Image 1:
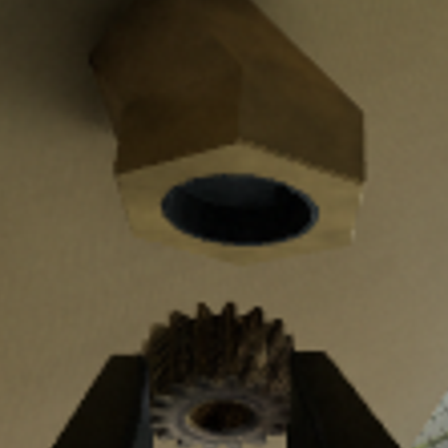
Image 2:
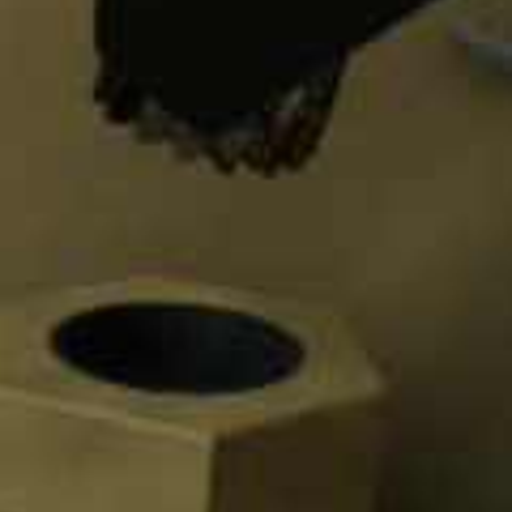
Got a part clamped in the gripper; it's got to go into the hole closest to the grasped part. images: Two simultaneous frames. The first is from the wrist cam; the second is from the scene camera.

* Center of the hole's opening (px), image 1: [239, 213]
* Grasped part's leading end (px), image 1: [218, 347]
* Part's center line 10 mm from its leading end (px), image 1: [219, 411]
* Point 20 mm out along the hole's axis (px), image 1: [231, 340]
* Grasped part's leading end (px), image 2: [204, 118]
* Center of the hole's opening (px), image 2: [176, 344]
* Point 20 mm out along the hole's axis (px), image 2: [190, 135]
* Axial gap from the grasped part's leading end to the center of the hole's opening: 21 mm
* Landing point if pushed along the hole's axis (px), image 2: [188, 339]
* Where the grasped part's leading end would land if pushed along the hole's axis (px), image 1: [227, 211]
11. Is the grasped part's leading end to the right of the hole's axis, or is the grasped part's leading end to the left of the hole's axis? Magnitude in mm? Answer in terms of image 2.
Right, 1 mm
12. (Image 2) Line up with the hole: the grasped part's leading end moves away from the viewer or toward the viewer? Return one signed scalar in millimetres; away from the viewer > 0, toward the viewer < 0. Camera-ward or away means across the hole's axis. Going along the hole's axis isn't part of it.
-2
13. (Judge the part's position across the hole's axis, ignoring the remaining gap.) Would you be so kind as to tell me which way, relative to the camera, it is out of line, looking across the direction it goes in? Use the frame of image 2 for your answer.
Away from the camera
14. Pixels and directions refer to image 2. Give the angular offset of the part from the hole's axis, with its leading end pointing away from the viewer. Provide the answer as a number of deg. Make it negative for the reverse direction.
+11
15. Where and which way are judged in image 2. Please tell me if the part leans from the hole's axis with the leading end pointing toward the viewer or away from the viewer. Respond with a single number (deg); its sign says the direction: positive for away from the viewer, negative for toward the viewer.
+11
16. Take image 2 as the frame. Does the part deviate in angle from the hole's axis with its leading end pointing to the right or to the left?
Left
